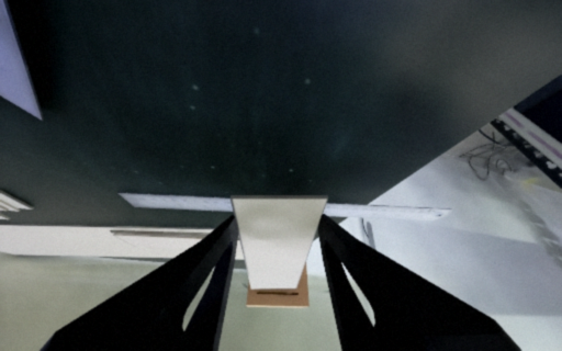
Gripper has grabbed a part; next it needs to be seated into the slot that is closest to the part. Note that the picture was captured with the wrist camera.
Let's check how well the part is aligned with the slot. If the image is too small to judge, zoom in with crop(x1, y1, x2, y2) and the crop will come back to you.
crop(210, 190, 360, 340)
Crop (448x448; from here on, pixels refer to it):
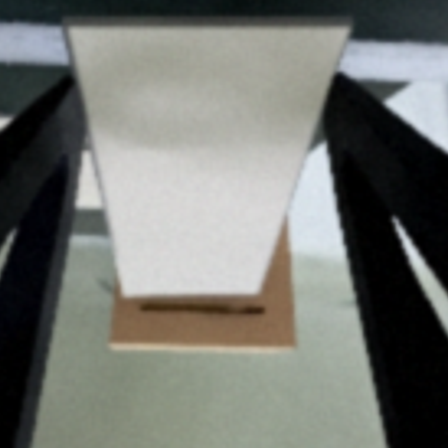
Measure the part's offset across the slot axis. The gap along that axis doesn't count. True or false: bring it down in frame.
True
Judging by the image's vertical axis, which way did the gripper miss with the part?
Up
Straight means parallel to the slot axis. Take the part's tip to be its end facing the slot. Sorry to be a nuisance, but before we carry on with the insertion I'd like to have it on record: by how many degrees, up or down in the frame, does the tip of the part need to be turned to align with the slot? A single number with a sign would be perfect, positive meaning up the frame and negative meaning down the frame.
+9°
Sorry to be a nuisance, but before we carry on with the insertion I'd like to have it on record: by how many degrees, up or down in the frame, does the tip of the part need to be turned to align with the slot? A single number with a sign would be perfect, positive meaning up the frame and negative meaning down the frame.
+9°
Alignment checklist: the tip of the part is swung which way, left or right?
right
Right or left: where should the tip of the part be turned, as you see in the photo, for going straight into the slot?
left
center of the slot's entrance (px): (203, 308)
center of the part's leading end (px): (191, 292)
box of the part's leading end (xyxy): [123, 289, 258, 296]
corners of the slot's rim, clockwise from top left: (142, 302), (263, 306), (264, 313), (141, 310)
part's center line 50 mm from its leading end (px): (194, 246)
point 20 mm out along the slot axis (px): (208, 303)
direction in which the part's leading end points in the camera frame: [-0.05, 0.72, 0.69]
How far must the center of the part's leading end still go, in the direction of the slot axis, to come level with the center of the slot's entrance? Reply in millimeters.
Hard to tell when looking along the axis: about 22 to 51 mm. A side view would settle it.
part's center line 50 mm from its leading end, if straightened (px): (204, 273)
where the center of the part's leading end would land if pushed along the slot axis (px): (185, 301)
